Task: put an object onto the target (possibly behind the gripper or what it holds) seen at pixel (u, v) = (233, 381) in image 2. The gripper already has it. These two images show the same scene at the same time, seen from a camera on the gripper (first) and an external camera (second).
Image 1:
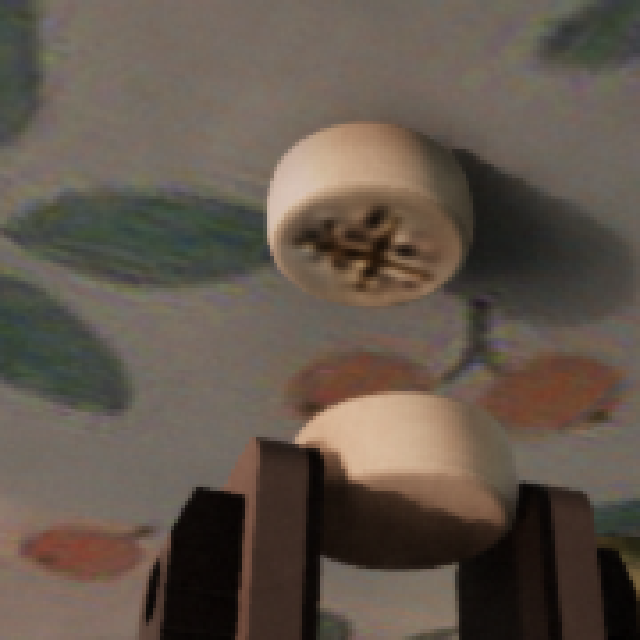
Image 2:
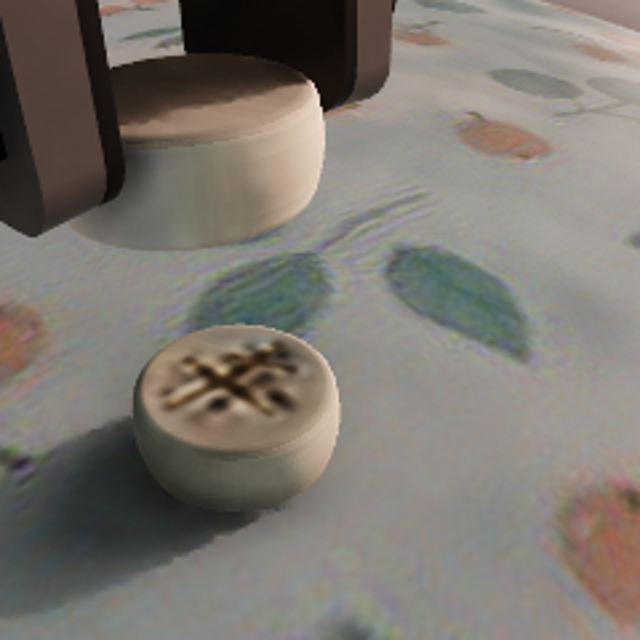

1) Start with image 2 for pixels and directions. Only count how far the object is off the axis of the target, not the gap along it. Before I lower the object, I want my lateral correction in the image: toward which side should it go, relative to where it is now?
The right.
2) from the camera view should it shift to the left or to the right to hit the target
to the right
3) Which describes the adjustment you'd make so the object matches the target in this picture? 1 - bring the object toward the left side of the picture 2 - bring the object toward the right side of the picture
2
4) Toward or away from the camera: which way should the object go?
Away from the camera
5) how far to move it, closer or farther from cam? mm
farther, 2 mm
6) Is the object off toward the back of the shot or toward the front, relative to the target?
Toward the front
